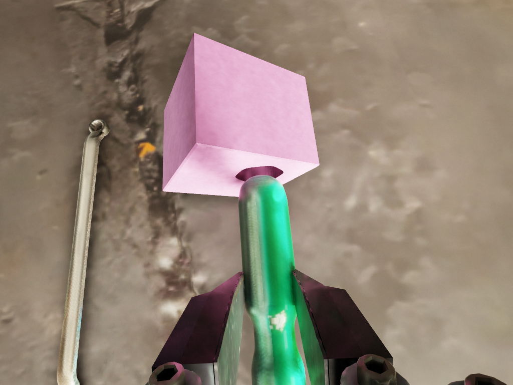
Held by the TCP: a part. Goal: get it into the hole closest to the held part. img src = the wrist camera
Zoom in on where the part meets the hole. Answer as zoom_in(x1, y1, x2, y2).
zoom_in(120, 120, 380, 380)
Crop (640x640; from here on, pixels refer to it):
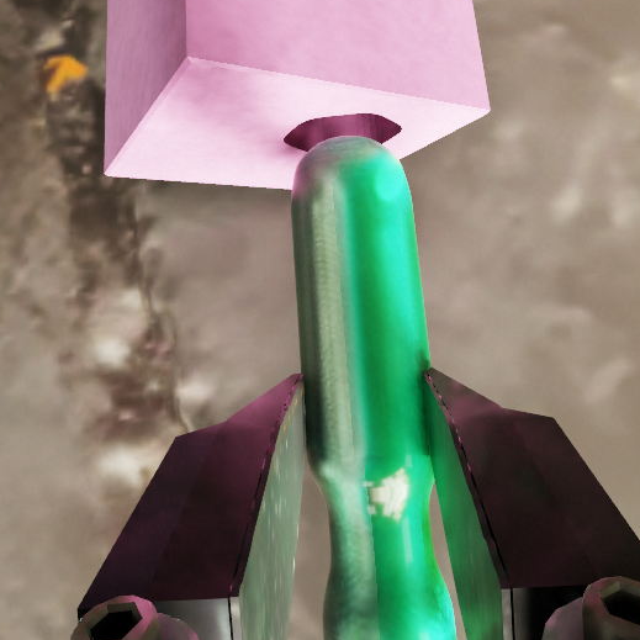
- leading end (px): (344, 139)
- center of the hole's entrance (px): (342, 135)
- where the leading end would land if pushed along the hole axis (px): (343, 131)
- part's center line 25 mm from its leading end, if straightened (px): (357, 276)

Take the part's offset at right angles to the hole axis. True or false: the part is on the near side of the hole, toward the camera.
True

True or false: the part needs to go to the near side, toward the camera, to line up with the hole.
False

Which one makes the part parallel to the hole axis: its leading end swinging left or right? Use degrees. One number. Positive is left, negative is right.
0

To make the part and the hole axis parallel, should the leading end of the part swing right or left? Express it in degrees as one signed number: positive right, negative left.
0

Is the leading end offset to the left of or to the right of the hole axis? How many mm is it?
0.3 mm right
